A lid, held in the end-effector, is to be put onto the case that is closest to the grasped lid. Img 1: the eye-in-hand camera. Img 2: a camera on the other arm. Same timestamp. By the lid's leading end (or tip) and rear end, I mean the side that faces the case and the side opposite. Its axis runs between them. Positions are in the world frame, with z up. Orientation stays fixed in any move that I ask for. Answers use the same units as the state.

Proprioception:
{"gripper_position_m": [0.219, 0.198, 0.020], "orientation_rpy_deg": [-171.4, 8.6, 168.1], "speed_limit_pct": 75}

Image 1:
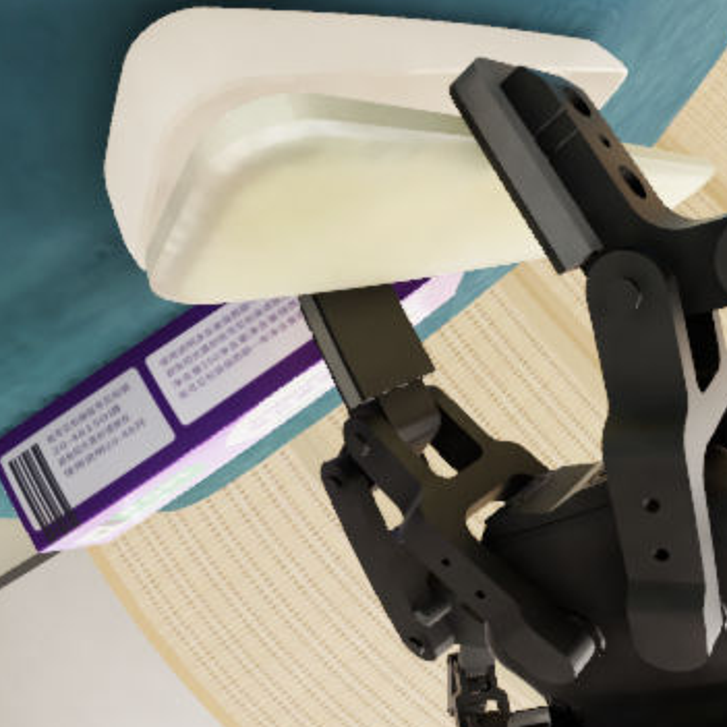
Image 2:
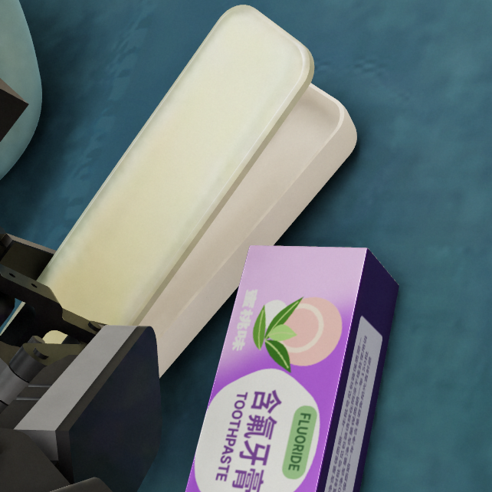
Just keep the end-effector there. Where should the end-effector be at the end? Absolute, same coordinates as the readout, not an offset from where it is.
[0.219, 0.198, 0.020]
